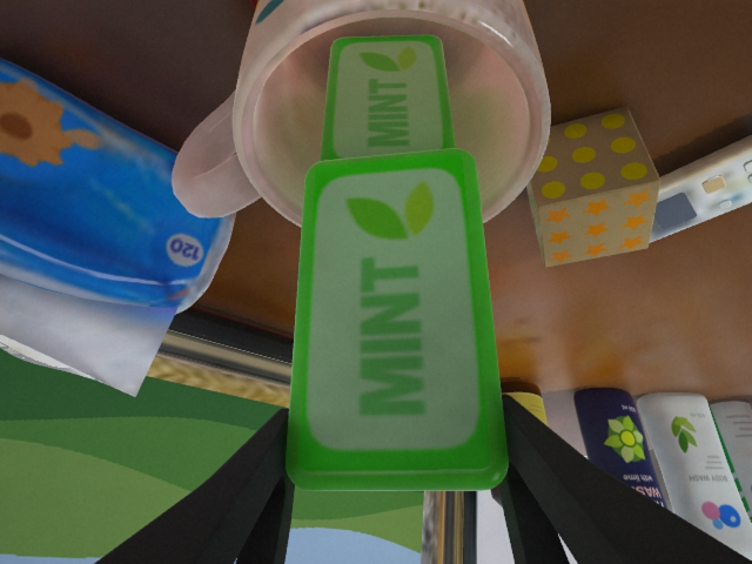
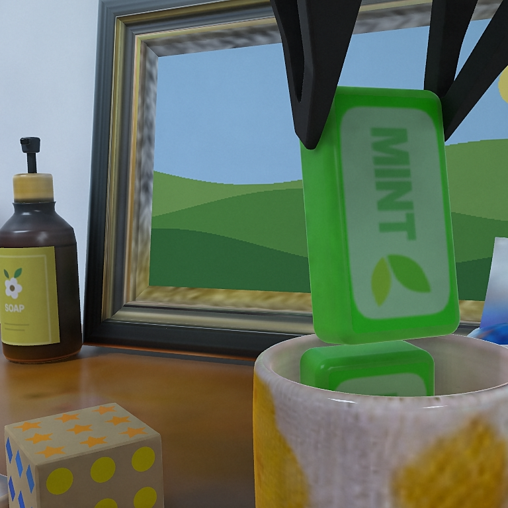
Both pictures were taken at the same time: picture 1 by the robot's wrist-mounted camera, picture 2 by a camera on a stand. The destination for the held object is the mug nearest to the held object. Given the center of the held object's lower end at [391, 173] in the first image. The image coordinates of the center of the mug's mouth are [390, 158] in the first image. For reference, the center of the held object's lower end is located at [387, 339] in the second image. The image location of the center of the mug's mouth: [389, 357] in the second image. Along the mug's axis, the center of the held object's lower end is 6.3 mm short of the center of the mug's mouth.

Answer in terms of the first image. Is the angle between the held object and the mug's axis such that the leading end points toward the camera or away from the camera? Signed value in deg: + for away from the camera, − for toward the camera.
-10
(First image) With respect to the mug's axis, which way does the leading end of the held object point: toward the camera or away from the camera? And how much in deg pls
toward, 10°
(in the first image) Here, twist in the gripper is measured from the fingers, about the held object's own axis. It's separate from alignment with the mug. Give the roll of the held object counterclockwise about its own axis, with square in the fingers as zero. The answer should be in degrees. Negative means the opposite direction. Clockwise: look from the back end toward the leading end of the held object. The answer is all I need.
+6
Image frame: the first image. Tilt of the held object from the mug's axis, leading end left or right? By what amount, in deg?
0°
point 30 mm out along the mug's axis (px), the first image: [391, 236]
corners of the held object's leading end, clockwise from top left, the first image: [310, 157], [467, 142], [465, 188], [328, 200]
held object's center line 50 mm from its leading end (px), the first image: [395, 336]
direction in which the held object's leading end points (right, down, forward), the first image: [0.00, -0.92, 0.40]
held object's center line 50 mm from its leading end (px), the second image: [376, 195]
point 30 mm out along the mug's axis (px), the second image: [388, 271]
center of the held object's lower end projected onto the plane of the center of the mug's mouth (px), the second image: [388, 357]
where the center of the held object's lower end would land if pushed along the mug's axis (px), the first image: [391, 159]
